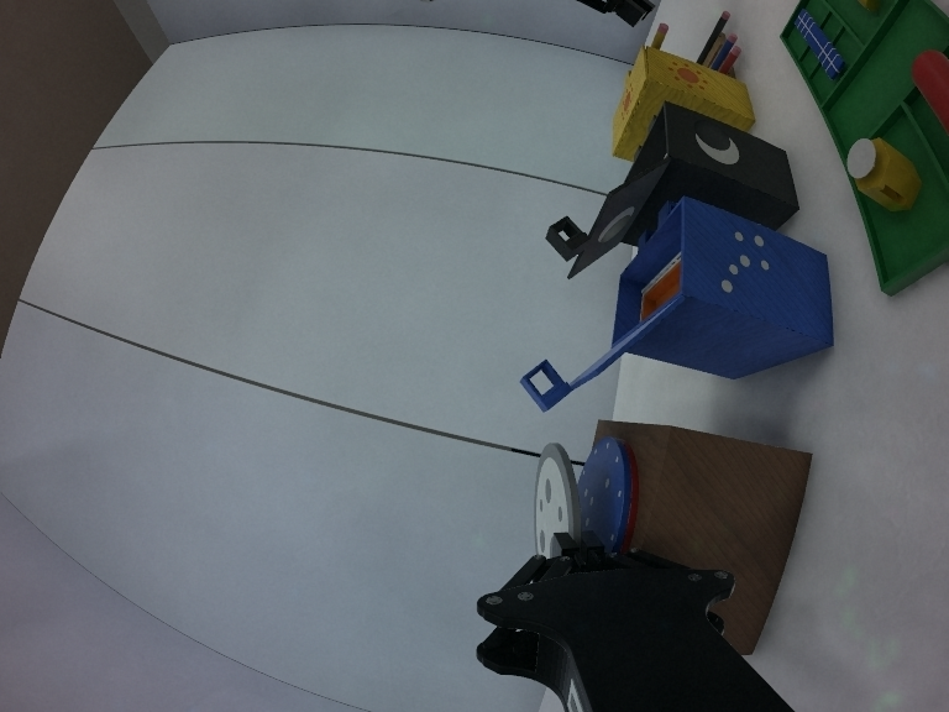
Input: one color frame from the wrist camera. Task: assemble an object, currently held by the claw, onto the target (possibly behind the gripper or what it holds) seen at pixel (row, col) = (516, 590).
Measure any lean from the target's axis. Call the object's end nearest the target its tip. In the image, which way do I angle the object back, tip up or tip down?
Tip down

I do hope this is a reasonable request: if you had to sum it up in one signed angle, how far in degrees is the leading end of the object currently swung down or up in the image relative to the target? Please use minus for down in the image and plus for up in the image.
+13°

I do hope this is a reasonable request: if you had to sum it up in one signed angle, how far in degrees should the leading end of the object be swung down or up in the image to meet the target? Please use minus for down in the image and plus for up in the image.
-13°

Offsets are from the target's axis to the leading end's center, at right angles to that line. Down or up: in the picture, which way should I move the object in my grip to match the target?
up

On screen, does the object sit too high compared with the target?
No
